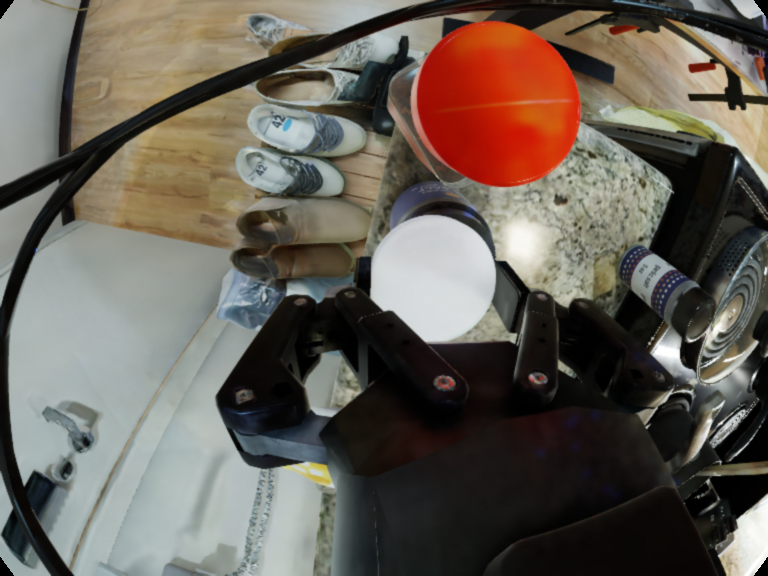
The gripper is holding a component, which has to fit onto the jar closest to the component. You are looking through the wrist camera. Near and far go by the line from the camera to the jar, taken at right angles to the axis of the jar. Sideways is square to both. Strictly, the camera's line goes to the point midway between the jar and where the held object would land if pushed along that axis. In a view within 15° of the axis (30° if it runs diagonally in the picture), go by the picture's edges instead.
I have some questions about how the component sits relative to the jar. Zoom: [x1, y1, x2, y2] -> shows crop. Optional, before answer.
[320, 130, 550, 360]
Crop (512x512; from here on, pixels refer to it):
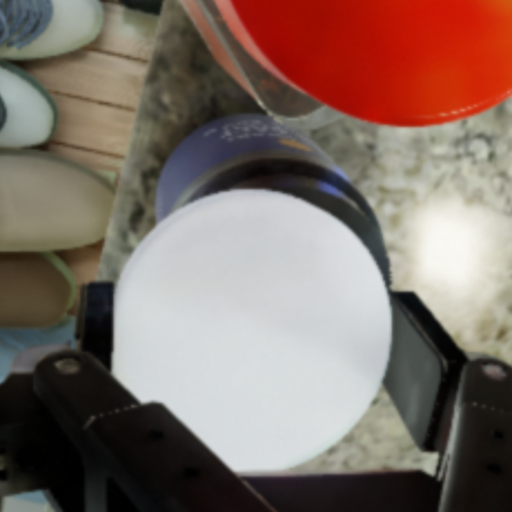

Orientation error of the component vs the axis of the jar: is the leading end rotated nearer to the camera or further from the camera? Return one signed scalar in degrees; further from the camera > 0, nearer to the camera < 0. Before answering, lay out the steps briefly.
If it were straight, the component would be seen about 29° from end-on
It's seen about 17° from end-on
Its tail end leans 29 - 17 = 12° nearer to the camera, so its leading end points further from the camera
=> 12

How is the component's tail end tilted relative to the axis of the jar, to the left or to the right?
Right
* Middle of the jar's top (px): [285, 297]
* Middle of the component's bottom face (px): [248, 329]
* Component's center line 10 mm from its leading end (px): [255, 340]
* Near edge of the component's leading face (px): [194, 200]
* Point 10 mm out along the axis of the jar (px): [293, 314]
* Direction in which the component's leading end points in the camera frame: [-0.02, -0.28, 0.96]
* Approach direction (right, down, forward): [-0.01, -0.49, 0.87]
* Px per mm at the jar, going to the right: 3.9
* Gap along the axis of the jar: 14.4 mm
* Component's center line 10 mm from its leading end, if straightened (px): [254, 350]
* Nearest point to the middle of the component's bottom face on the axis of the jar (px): [296, 322]
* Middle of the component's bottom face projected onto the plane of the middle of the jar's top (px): [240, 303]
